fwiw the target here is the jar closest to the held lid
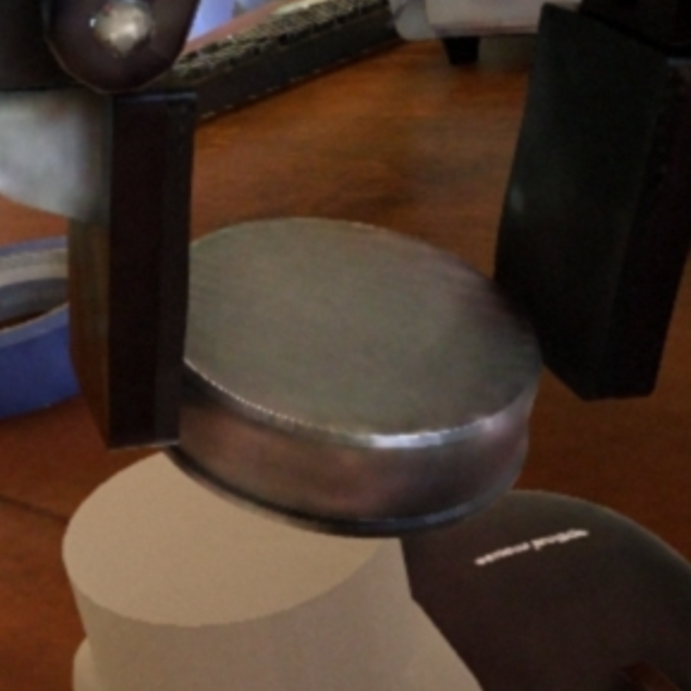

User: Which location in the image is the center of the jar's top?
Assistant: (220, 518)
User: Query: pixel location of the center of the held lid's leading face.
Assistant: (324, 400)
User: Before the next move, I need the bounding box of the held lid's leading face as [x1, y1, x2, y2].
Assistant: [134, 293, 525, 539]
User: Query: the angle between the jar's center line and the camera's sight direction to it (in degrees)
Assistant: 58
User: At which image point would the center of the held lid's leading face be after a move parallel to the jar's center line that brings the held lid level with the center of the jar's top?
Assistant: (337, 467)
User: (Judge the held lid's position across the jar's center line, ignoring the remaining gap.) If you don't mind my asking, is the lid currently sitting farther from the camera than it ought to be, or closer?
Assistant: farther
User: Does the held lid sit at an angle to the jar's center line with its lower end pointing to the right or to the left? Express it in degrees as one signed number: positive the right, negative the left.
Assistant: -17
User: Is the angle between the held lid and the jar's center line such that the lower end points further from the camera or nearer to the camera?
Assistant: further
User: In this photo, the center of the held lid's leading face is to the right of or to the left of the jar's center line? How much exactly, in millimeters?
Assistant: 14.2 mm right
